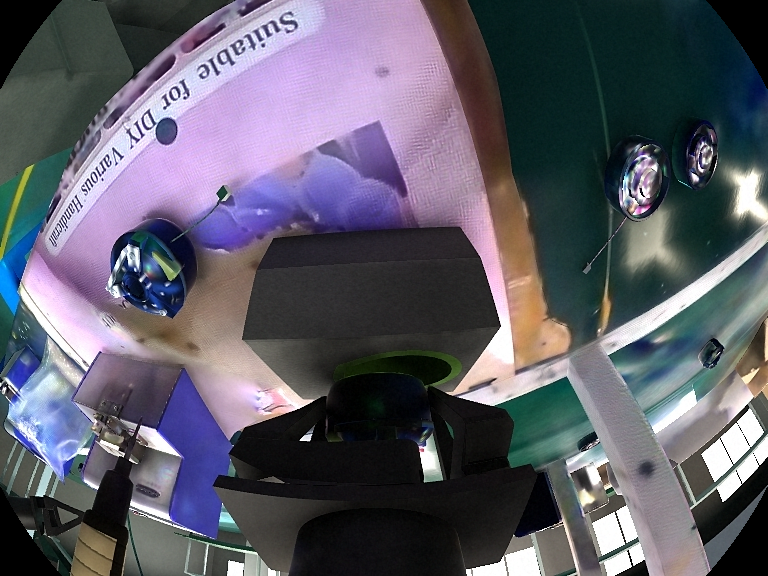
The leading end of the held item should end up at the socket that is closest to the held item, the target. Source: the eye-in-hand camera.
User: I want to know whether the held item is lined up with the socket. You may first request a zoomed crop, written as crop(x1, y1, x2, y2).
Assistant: crop(260, 280, 530, 550)
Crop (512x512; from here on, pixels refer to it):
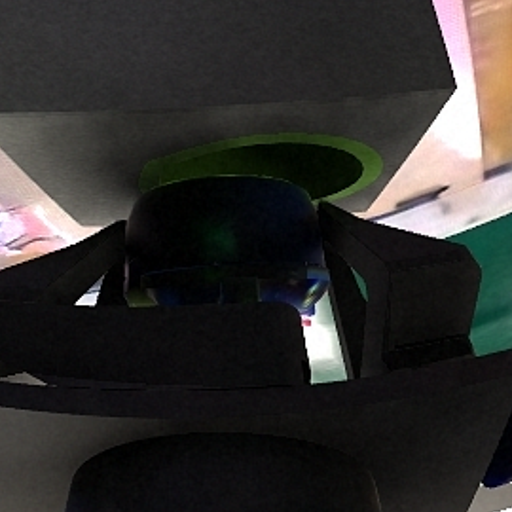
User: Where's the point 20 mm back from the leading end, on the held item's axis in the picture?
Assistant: (225, 258)
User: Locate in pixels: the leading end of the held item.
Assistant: (221, 198)
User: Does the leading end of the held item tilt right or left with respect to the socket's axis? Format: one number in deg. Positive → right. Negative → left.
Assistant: 0
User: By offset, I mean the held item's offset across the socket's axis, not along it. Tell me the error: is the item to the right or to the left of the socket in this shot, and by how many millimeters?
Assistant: To the left, 13.1 millimeters
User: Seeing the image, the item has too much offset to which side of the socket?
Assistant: The left
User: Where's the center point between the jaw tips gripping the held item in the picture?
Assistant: (222, 229)
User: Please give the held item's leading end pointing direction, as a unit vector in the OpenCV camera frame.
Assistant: [-0.06, -0.83, 0.56]
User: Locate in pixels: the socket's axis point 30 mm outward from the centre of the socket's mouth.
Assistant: (269, 274)
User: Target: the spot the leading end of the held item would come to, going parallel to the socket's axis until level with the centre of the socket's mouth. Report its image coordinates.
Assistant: (221, 190)
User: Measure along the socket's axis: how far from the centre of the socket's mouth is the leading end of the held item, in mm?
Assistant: 2.8 mm
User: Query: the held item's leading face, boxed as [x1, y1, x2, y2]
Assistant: [136, 171, 306, 218]
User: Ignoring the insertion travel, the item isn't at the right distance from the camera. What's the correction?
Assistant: Bring it closer to the camera.
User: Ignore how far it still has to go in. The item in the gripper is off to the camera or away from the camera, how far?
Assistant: Away from the camera, 6.7 mm.
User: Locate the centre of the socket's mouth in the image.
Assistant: (261, 182)
